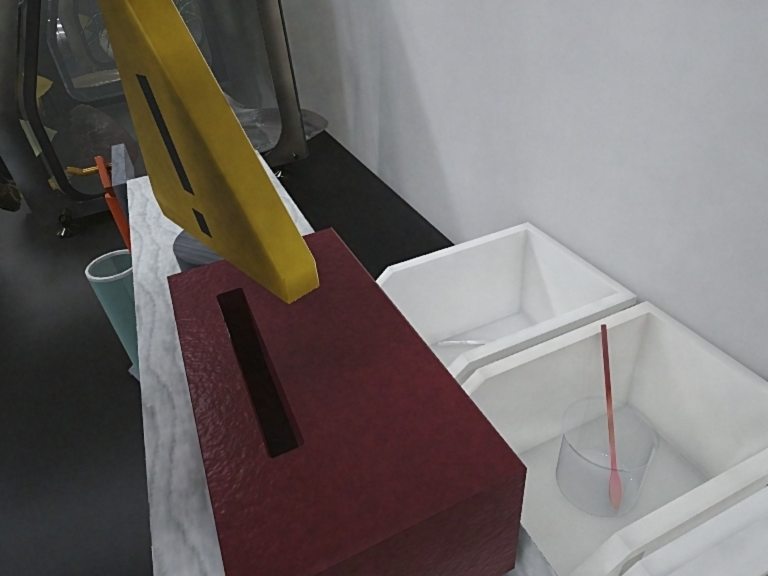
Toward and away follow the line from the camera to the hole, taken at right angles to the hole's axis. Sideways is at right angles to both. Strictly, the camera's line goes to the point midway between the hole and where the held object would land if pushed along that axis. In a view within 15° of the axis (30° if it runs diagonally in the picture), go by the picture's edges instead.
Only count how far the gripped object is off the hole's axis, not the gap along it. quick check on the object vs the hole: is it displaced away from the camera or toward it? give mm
away from the camera, 1.1 mm

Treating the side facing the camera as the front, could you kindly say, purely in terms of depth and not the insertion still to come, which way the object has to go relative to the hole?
Toward the front

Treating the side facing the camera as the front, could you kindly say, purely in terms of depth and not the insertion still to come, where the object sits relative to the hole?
Behind it

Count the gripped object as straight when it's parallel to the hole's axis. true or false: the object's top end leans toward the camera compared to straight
false

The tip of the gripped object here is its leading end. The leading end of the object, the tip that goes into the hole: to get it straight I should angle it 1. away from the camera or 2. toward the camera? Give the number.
1

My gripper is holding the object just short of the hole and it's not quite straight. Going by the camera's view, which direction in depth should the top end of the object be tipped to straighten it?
Toward the camera

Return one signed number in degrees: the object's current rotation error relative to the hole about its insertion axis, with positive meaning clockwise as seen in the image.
-16

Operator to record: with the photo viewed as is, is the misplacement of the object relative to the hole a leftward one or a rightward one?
Rightward

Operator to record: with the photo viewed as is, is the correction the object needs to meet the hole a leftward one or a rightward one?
Leftward

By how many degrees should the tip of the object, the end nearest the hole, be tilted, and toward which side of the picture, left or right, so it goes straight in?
4° to the left

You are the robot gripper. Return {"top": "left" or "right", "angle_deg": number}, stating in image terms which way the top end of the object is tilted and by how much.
{"top": "left", "angle_deg": 4}

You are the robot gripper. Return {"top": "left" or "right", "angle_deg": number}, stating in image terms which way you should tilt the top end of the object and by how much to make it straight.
{"top": "right", "angle_deg": 4}
